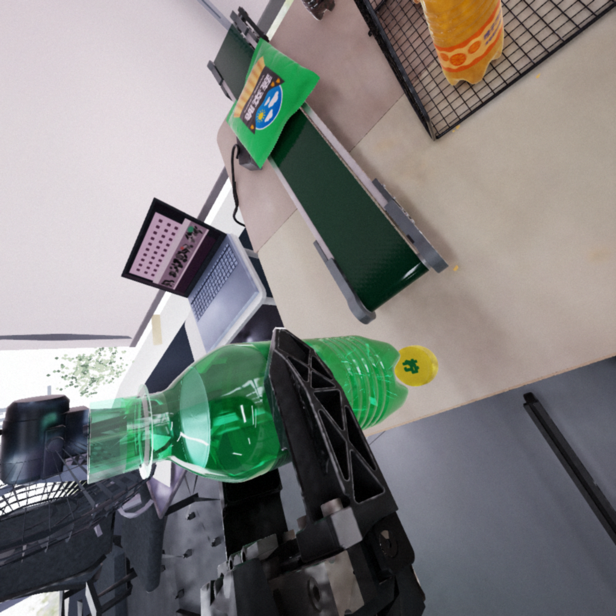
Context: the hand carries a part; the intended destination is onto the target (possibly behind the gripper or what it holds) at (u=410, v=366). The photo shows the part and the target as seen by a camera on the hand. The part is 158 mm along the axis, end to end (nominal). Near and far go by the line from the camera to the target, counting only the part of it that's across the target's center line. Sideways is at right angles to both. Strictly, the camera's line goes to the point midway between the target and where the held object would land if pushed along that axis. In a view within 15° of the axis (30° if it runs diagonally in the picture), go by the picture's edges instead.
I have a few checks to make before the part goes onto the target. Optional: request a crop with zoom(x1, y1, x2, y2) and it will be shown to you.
zoom(300, 300, 450, 450)
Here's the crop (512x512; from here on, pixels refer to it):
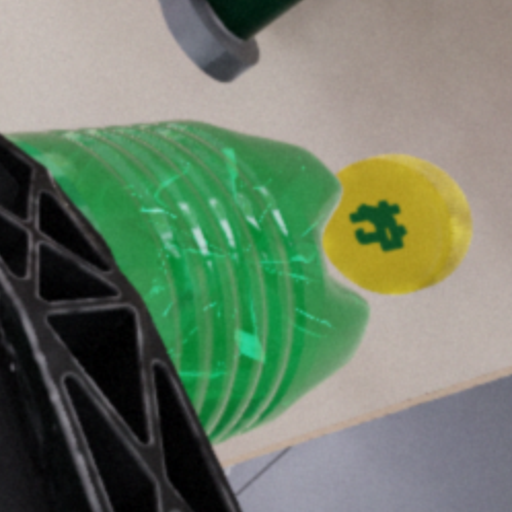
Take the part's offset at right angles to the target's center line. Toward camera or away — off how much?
18.0 mm away from the camera.
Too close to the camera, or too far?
Too far.
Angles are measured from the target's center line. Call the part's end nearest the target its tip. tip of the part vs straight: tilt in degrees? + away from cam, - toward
-10°
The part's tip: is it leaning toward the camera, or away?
toward
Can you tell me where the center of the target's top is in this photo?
(378, 226)
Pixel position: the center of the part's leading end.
(259, 256)
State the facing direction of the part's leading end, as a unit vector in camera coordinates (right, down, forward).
[0.76, 0.02, 0.64]
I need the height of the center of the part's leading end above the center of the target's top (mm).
21.7 mm
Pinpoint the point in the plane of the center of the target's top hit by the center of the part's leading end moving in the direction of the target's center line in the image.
(302, 243)
